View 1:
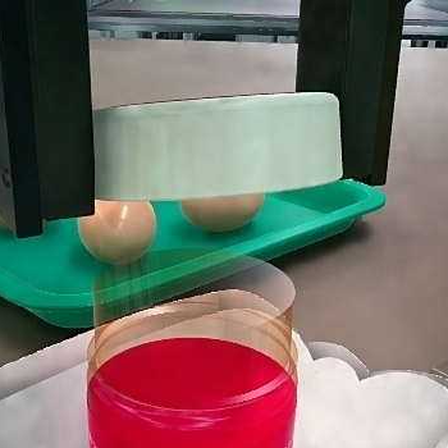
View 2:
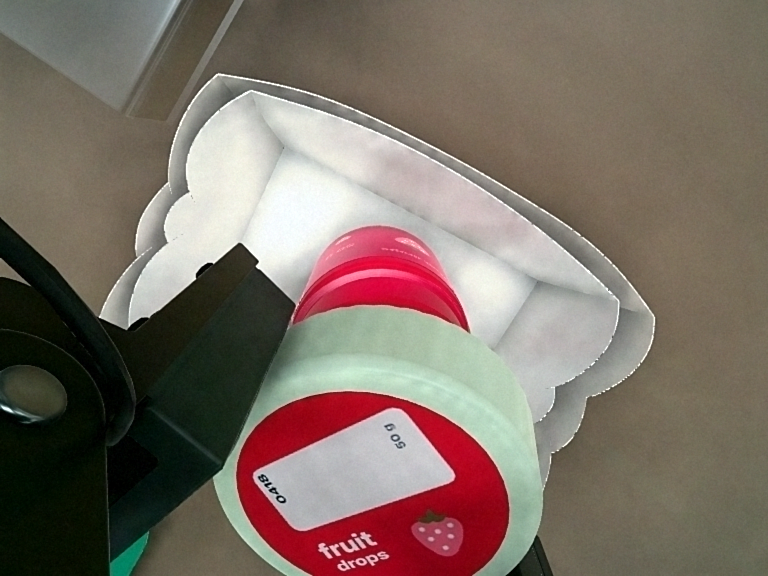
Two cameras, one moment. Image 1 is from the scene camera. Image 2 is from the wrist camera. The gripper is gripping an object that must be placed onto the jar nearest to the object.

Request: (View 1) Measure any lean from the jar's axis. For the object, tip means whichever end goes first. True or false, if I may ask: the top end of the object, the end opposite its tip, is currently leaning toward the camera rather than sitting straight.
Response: False
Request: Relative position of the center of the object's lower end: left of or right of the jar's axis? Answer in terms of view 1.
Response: Right
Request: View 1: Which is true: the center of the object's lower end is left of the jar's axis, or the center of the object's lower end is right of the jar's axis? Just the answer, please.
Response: Right
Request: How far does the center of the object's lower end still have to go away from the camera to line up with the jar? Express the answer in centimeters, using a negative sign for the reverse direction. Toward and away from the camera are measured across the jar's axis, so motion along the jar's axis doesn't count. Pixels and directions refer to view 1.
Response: 0.11
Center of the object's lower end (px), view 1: [215, 185]
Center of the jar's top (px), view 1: [194, 284]
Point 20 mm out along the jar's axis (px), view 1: [195, 203]
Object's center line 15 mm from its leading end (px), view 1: [209, 115]
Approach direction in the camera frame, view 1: [-0.03, 0.91, 0.41]
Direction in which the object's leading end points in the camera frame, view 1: [0.07, 0.97, 0.21]
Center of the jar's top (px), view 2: [381, 389]
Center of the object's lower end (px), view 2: [384, 430]
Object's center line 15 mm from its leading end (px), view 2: [371, 491]
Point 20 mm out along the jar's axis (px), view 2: [384, 437]
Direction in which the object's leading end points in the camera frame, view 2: [0.15, -0.43, 0.89]
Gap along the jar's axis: 2.46 cm
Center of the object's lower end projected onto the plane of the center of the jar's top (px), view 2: [381, 372]
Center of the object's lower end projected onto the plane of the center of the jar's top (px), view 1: [212, 287]
